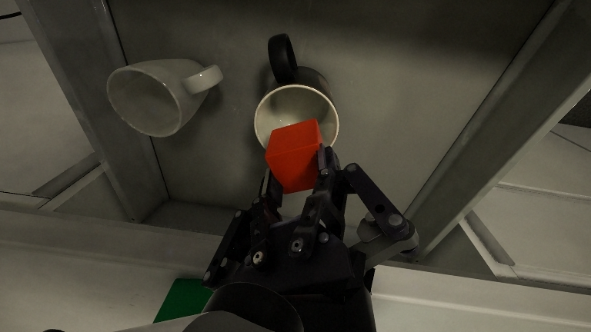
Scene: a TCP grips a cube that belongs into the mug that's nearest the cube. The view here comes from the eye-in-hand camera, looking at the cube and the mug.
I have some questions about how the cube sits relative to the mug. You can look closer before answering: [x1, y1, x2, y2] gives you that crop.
[200, 70, 380, 250]
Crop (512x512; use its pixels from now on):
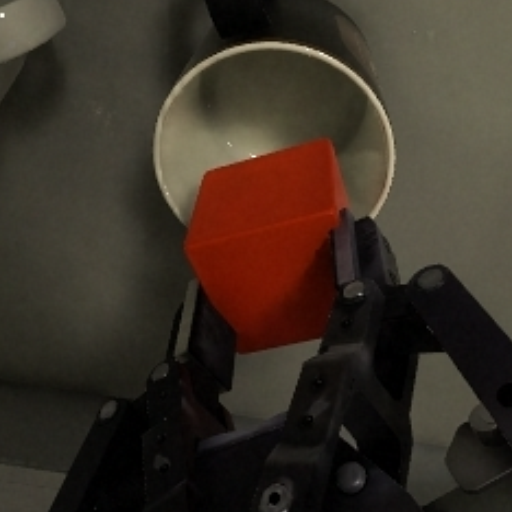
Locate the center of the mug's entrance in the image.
(272, 167)
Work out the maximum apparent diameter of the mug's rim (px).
229 px
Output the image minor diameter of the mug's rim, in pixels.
209 px
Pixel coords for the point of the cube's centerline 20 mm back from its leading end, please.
(284, 238)
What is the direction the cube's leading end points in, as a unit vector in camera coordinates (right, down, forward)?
[0.04, -0.62, 0.79]
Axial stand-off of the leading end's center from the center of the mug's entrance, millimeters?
1.7 mm
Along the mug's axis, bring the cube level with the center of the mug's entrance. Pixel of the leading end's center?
(285, 206)
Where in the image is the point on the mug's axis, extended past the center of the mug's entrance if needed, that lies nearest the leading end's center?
(272, 169)
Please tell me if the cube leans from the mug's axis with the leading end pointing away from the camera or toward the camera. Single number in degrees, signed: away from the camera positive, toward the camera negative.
-1
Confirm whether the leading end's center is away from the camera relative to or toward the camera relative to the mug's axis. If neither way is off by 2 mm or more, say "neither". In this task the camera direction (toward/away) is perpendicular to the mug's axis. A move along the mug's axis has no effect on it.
Away
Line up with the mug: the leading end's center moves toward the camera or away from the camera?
Toward
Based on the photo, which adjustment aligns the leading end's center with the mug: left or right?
Left
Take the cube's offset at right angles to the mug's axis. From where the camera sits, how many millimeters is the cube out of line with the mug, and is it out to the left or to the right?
6.8 mm, to the right
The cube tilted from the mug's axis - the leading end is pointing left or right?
Left
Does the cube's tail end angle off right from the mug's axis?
Yes
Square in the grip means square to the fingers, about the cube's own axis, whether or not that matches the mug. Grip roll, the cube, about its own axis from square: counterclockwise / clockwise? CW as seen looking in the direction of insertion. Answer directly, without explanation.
Clockwise
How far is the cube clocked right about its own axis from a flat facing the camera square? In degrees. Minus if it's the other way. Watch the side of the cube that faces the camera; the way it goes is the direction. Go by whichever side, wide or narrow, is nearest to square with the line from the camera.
-19
